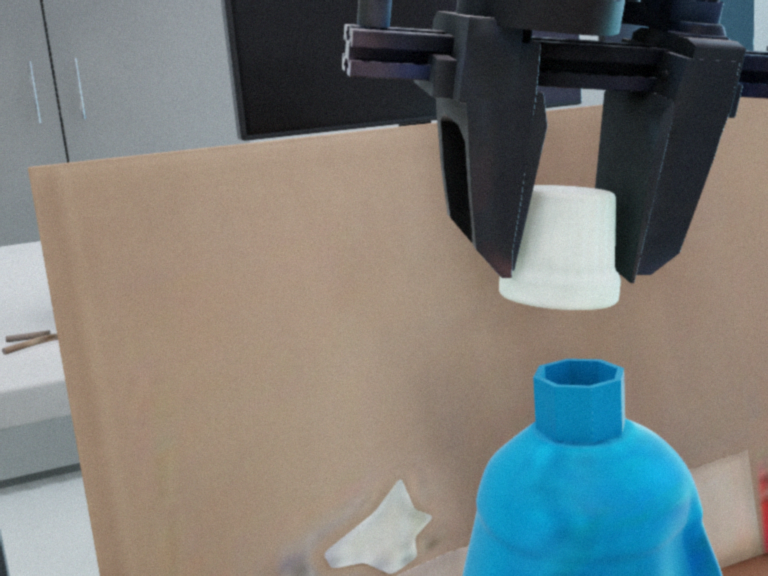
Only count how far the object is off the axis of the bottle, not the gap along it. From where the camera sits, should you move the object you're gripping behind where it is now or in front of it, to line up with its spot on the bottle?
Behind
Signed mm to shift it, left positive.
-3.9 mm
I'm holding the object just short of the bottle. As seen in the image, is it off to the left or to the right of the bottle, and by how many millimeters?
To the left, 3.9 mm
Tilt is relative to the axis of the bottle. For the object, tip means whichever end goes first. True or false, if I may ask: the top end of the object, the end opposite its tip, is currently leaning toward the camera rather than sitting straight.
False
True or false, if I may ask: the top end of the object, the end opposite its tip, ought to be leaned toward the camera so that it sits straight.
True
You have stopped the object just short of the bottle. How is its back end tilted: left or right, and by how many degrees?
Right, 7°
